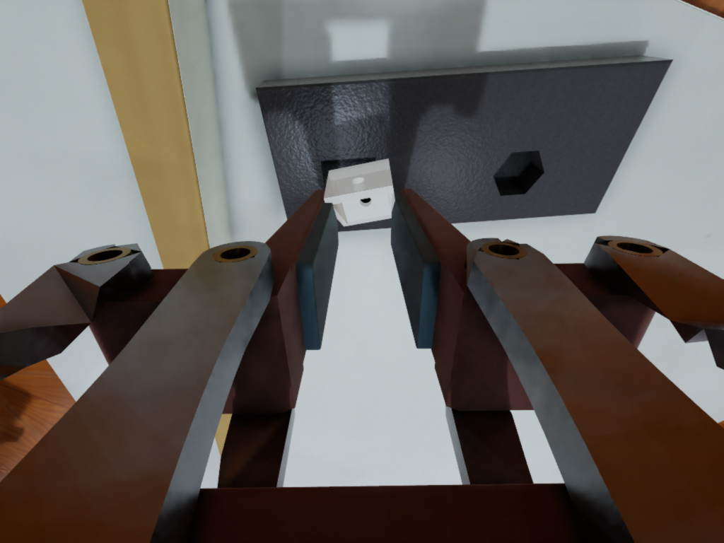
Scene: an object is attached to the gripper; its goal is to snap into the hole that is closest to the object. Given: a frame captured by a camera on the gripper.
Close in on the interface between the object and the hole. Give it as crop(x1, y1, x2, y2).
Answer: crop(280, 90, 430, 240)
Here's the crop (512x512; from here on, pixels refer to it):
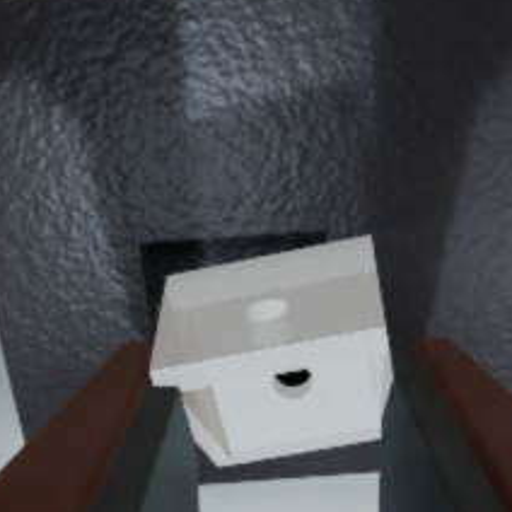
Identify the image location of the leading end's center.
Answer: (289, 353)
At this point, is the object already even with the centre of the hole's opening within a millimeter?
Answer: No
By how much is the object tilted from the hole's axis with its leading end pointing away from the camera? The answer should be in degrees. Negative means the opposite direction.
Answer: -2
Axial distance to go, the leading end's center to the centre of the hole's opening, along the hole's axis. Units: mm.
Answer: 16.6 mm
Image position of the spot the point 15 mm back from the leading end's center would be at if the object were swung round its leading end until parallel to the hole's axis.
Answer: (298, 423)
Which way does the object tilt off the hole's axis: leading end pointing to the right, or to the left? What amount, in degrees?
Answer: Right, 3°
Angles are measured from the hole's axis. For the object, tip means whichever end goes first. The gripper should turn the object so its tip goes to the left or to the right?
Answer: So the tip goes to the left.
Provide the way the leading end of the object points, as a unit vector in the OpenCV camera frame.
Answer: [0.00, -0.67, 0.74]
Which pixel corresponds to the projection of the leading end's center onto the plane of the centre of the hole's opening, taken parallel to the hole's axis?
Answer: (280, 291)
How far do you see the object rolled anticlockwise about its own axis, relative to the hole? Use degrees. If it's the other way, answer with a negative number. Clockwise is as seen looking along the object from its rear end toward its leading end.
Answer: 9
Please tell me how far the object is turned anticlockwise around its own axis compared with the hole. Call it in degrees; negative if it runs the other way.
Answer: 9
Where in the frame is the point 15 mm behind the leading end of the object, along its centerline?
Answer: (290, 428)
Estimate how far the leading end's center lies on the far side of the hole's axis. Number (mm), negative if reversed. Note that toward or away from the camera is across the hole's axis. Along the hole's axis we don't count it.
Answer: -4.3
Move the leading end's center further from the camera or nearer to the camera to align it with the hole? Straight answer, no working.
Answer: Further
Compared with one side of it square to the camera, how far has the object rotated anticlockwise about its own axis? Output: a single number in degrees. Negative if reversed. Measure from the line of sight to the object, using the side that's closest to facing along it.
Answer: 11
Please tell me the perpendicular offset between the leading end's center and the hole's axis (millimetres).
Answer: 6.8 mm
